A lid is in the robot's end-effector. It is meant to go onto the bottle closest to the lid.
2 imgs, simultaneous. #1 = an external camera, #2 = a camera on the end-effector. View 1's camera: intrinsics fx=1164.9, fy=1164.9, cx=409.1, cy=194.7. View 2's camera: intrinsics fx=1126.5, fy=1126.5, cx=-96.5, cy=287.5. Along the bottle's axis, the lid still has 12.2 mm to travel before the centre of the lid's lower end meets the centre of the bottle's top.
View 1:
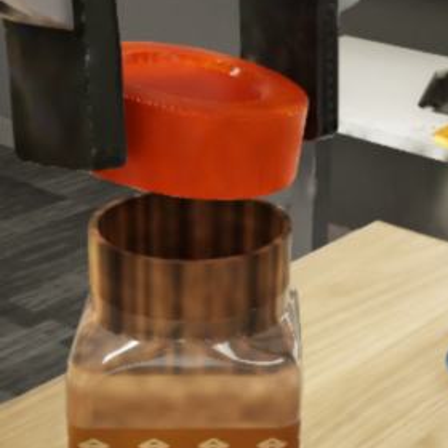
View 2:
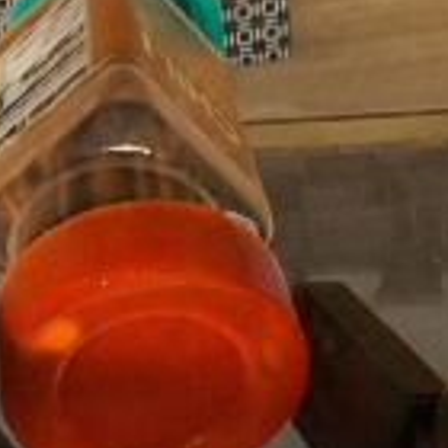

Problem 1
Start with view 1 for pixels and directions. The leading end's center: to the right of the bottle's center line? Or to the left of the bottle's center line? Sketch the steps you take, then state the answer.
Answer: Leading end at (177, 153), bottle at (191, 223)
Gap along the axis ≈ 12.2 mm
Pushed straight on, it lands at (178, 214)
Its miss has a component of 12.9 px to the left
Scale that way ≈ 5.4 px/mm
Offset = 12.9 / 5.4 = 2.4 mm
Answer: left
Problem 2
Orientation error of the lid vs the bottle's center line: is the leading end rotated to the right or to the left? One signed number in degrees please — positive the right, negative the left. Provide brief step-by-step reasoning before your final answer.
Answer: Leading end at (177, 153)
10 mm back along its center line: (186, 102)
If it were straight, that would be at (177, 101)
The difference has a component of 8.4 px to the right
At about 5.55 px/mm, that's 8.4 / 5.55 = 1.5 mm
Its back end leans asin(1.5 / 10) = 9° that way, so its leading end points to the left
Answer: -9
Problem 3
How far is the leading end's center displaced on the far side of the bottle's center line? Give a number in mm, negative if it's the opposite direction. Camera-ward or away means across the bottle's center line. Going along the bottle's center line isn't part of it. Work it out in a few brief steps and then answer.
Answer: View 1: leading end at (177, 153), bottle at (191, 223)
View 2: leading end at (135, 319), bottle at (120, 301)
Let g be the gap along the axis, d the offset away from view 1's camera, and s the offset to the right in view 1
s ≈ -2.4 mm
In view 1 it looks 13.1 mm out along the axis: 0.92 g + 0.38 d = 13.1
In view 2 it looks 1.9 mm across the axis (right is positive): 0.76 d + 0.64 s = 1.9
Solving: g = 12.4 mm, d = 4.5 mm
Answer: 4.5
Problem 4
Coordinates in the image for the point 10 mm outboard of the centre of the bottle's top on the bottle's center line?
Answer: (191, 173)
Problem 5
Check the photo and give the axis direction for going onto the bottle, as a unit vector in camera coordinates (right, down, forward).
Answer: [-0.07, 0.93, 0.35]
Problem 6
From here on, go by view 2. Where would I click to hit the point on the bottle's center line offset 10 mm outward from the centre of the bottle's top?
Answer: (124, 337)
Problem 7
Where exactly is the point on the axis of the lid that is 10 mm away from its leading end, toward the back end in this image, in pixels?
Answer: (146, 365)
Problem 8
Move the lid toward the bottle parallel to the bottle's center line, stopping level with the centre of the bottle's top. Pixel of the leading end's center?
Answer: (131, 276)
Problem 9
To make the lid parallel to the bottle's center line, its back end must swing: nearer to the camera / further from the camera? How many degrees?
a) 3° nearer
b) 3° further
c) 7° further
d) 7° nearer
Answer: d
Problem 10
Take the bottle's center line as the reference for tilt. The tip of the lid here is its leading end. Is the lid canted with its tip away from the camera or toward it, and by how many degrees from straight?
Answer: Tip toward the camera, 7°
